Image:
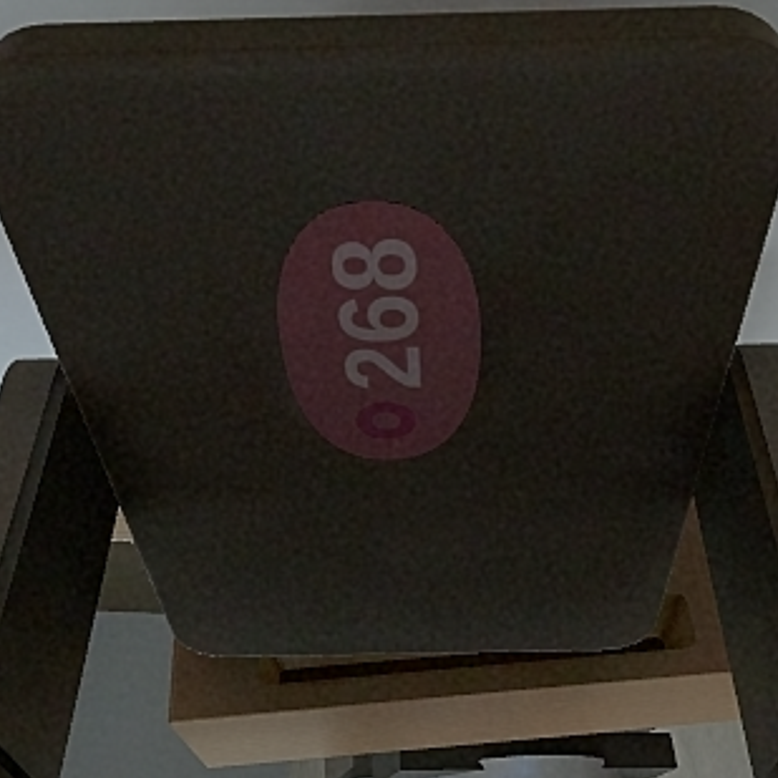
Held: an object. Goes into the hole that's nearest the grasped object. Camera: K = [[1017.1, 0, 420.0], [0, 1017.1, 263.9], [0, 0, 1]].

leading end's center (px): x=416, y=634
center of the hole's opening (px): x=477, y=638
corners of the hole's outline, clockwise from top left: x=260, y=630, x=685, y=593, x=698, y=647, x=259, y=685
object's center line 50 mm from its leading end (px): x=401, y=419
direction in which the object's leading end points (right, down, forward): [0.03, 0.72, 0.70]
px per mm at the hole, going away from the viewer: 6.6
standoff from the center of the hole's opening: 14.5 mm
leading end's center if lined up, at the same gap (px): x=479, y=607
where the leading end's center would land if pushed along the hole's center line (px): x=418, y=664
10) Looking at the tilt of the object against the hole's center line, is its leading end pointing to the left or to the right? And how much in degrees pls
right, 1 degree
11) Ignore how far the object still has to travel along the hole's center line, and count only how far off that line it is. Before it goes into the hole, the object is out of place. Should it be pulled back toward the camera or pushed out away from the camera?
Pushed out
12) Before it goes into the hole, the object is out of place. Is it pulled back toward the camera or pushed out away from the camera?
Pulled back
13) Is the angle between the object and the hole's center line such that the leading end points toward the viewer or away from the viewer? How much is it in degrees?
toward, 9 degrees
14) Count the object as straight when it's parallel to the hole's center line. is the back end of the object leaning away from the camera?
yes
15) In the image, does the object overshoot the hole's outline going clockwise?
Yes.
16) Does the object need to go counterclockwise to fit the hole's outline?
Yes
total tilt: 9 degrees
